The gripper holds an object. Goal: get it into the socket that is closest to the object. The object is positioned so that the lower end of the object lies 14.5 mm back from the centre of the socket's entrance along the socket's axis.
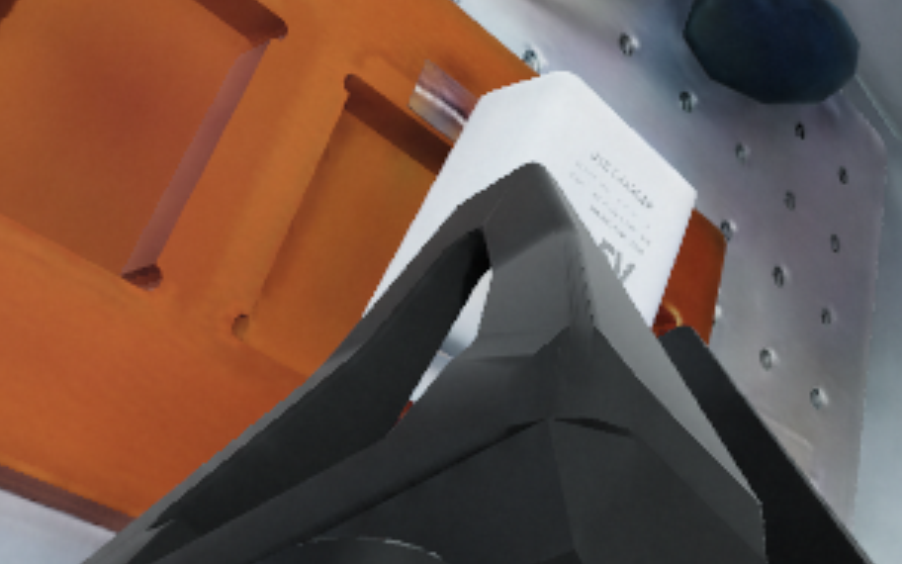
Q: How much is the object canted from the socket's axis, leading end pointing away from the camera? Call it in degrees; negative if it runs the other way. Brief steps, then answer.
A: If it were straight, the object would be seen about 43° from end-on
It's seen about 38° from end-on
Its back end leans 43 - 38 = 5° towards the camera, so its leading end points away from the camera
Answer: 5

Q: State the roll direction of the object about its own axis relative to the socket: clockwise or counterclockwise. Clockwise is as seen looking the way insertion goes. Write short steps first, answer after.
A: Across its leading end, its midline runs from (425, 408) to (545, 155)
Matched to the socket, that would run from (434, 413) to (538, 149)
So it's rolled about 4° clockwise
Answer: Clockwise

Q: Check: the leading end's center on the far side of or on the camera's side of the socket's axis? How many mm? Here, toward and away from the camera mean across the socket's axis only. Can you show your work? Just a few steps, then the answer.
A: Leading end at (489, 273), socket at (389, 253)
Gap along the axis ≈ 14.5 mm
Pushed straight in, it lands at (429, 286)
Its miss has a component of 32.4 px away from the camera
Scale that way ≈ 4.94 px/mm
Offset = 32.4 / 4.94 = 6.6 mm
Answer: Far side, 6.6 mm

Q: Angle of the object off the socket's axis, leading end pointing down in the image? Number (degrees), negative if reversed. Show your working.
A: Leading end at (489, 273)
10 mm back along its center line: (530, 268)
If it were straight, that would be at (534, 263)
The difference has a component of 4.0 px down in the image
At about 6.78 px/mm, that's 4.0 / 6.78 = 0.6 mm
Its back end leans asin(0.6 / 10) = 3° that way, so its leading end points up in the image
Answer: -3
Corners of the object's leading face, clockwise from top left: (476, 94), (608, 211), (503, 460), (338, 351)
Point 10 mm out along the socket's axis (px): (429, 243)
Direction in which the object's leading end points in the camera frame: [-0.69, 0.16, 0.70]
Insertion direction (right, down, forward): [-0.74, 0.22, 0.63]
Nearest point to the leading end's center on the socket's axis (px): (448, 238)
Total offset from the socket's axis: 9.3 mm
